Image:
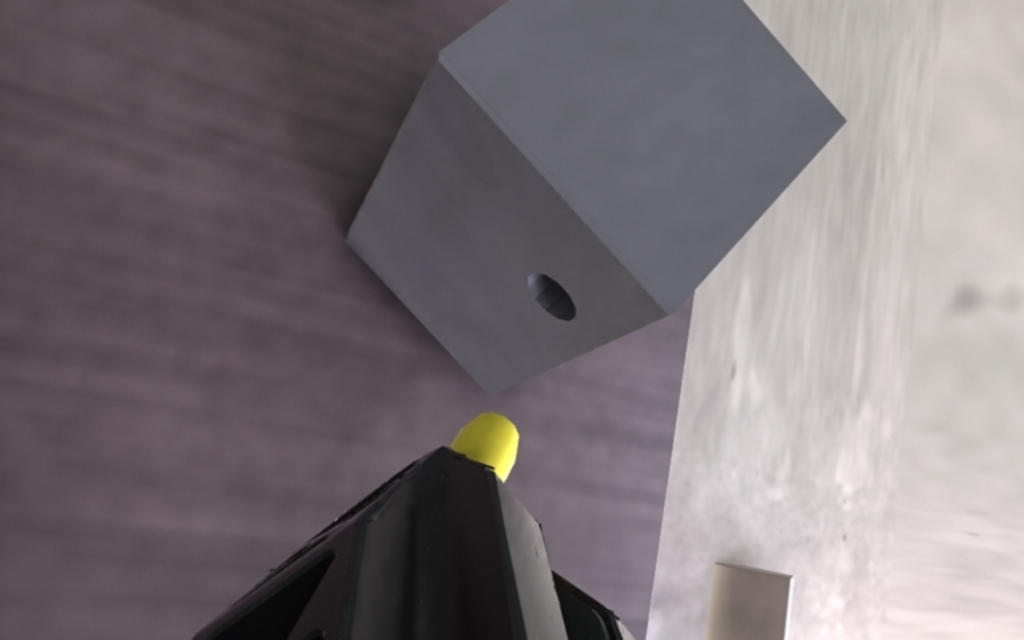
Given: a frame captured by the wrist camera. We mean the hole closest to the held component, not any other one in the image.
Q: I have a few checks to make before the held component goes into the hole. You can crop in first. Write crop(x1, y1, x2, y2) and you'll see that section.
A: crop(400, 200, 720, 520)
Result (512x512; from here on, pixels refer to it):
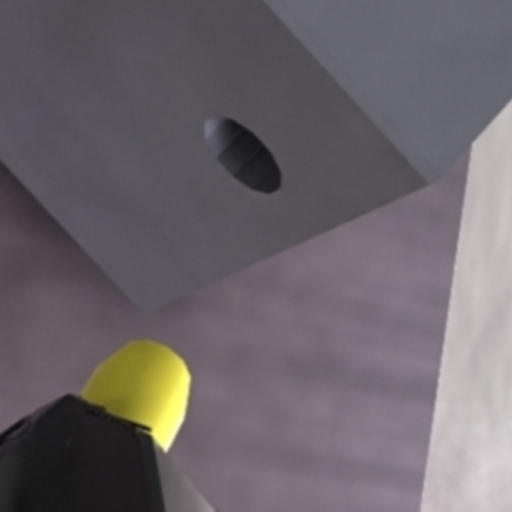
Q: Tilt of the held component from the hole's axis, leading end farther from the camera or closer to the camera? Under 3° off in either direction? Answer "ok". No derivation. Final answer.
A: Farther
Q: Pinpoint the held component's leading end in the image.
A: (153, 370)
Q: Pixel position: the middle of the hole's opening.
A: (242, 155)
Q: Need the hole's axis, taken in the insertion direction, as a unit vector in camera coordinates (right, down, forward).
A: [0.65, -0.64, 0.41]
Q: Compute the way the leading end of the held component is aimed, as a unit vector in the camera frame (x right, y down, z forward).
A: [0.36, -0.54, 0.76]
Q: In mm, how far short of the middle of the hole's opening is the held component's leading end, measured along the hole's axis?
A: 20.9 mm
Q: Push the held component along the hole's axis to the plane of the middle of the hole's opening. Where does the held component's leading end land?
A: (304, 211)
